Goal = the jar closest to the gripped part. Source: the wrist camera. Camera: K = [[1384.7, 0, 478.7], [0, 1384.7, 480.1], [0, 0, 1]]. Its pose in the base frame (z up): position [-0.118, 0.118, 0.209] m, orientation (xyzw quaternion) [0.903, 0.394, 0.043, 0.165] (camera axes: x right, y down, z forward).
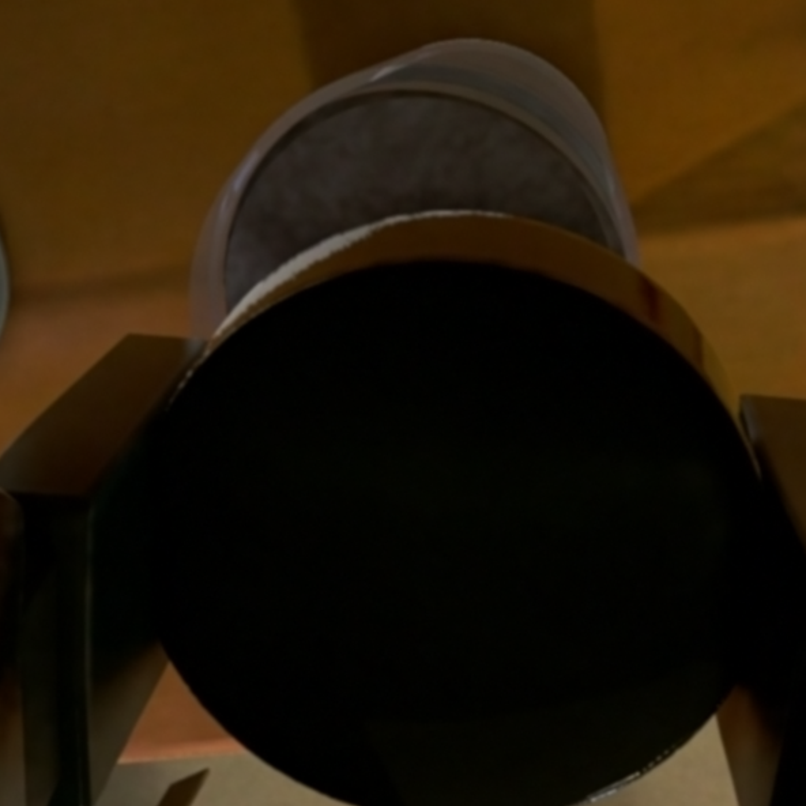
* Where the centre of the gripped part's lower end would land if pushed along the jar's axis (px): (480, 400)
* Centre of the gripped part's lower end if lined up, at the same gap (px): (386, 373)
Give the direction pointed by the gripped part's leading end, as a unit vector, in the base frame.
[-0.07, 0.08, -0.99]
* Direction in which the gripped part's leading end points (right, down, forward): [0.06, -0.43, 0.90]
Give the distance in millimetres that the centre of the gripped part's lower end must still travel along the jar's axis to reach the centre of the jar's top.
Hard to tell from nearly end-on: about 22 to 36 mm. A look from the side would settle it.
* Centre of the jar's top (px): (418, 301)
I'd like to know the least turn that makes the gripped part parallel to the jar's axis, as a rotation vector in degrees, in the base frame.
[-5, -4, 0]
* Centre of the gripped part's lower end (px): (462, 492)
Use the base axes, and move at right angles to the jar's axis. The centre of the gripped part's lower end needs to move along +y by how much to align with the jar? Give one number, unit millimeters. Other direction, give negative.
2.4
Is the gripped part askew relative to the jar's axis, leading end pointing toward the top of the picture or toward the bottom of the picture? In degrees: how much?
Up, 6°
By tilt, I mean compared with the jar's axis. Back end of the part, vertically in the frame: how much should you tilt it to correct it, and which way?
6°, up
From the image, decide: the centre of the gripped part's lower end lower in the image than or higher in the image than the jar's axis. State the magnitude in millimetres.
Lower, 9.5 mm
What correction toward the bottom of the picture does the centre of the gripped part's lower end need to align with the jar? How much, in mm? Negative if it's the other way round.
-9.5
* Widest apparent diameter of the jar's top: 397 px
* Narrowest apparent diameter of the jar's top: 377 px
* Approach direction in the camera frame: [0.05, -0.33, 0.94]
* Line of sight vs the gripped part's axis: 26°
